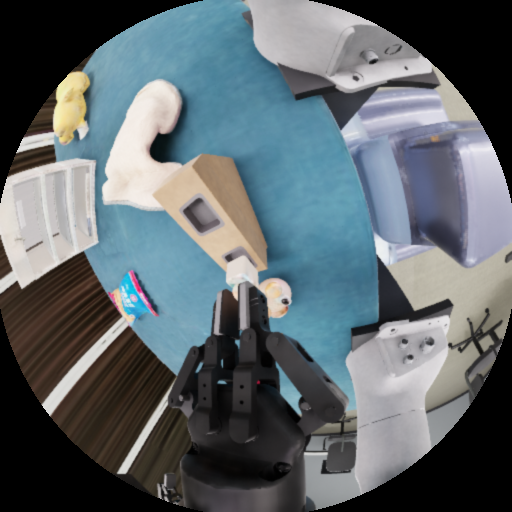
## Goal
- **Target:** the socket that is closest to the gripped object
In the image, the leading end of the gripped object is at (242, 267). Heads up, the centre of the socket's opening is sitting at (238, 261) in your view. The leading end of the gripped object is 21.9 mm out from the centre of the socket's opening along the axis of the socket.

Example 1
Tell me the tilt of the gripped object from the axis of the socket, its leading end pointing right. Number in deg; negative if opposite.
0
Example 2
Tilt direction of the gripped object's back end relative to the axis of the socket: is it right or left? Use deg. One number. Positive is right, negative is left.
0
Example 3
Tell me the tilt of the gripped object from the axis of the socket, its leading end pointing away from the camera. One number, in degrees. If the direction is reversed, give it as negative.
1
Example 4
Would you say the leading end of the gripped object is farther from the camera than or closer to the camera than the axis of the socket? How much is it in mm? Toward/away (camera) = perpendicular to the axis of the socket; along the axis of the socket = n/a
closer, 18.8 mm
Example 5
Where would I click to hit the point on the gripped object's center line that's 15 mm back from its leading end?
(241, 280)
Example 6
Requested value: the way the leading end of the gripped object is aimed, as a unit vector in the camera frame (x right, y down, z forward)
[-0.02, -0.75, 0.67]
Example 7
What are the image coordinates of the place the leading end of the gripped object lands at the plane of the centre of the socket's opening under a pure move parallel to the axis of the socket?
(243, 249)
